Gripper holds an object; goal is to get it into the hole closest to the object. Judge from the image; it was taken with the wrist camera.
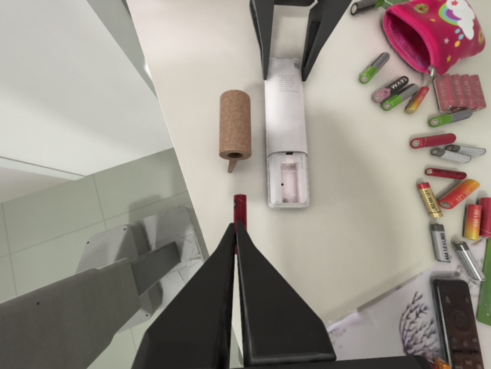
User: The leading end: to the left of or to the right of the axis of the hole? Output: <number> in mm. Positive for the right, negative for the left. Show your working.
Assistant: Leading end at (240,193), hole at (235,155)
Gap along the axis ≈ 32.6 mm
Pushed straight in, it lands at (239,153)
Its miss has a component of 4.4 px to the right
Scale that way ≈ 1.21 px/mm
Offset = 4.4 / 1.21 = 3.6 mm
Answer: 3.6

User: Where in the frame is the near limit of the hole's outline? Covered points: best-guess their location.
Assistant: (235,152)

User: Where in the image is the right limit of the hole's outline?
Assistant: (243,155)

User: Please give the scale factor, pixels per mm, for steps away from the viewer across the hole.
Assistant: 0.4

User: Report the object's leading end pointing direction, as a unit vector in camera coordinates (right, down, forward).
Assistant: [-0.01, -0.98, 0.18]

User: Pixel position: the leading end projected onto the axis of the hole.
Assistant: (235,194)

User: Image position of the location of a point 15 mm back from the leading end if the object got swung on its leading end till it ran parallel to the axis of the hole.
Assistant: (240,213)
